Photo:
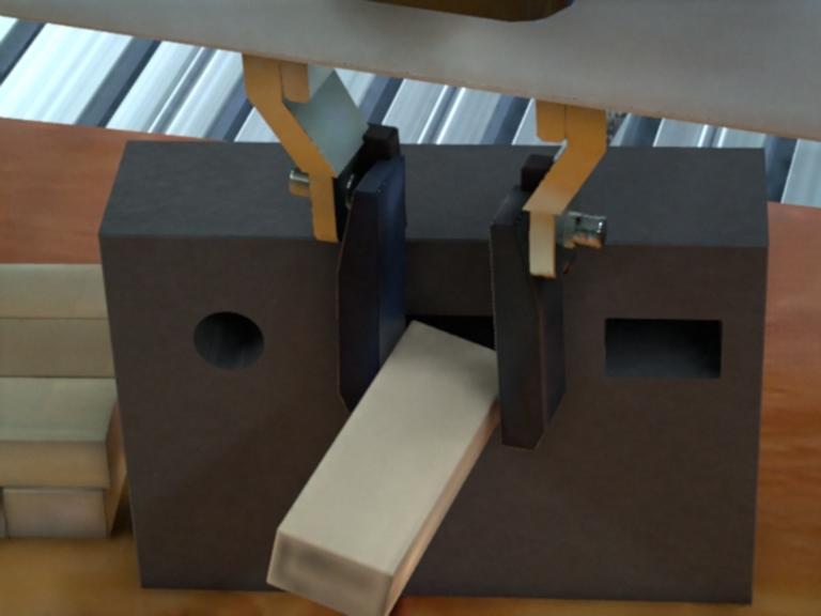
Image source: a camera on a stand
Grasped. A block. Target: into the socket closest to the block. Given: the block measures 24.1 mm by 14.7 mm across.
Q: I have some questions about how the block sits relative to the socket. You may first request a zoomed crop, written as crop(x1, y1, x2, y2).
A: crop(230, 116, 730, 616)
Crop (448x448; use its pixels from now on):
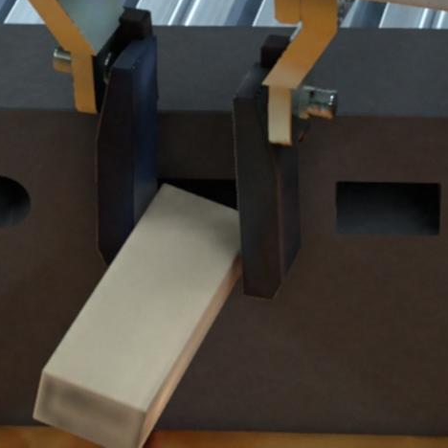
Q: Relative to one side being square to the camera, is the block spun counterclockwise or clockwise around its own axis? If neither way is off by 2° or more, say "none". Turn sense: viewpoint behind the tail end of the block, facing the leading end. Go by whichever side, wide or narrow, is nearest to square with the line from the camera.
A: Counterclockwise
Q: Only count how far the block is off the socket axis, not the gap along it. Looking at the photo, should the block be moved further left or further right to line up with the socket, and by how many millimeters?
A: Further left, 3.6 mm
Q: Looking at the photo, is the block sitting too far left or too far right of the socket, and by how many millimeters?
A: Too far right, 3.6 mm
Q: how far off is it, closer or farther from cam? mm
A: closer, 1.3 mm
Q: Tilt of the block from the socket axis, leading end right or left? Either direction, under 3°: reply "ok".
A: Right
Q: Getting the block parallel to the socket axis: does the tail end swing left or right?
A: Right
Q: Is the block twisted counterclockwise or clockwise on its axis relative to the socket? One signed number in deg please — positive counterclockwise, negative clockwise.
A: -13
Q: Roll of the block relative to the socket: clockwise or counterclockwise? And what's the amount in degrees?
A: 13° clockwise
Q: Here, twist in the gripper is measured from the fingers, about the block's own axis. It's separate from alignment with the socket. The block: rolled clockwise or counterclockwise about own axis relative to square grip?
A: Clockwise
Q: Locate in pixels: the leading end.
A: [205, 223]
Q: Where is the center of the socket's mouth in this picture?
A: [192, 205]
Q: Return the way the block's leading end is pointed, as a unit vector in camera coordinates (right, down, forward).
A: [0.34, -0.53, 0.78]
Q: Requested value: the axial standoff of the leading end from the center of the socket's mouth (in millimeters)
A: 8.5
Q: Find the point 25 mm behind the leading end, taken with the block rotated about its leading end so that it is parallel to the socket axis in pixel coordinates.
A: [197, 288]
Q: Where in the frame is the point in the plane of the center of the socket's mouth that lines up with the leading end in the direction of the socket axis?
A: [207, 202]
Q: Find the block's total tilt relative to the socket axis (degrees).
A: 16
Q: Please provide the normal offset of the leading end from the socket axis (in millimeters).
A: 3.8
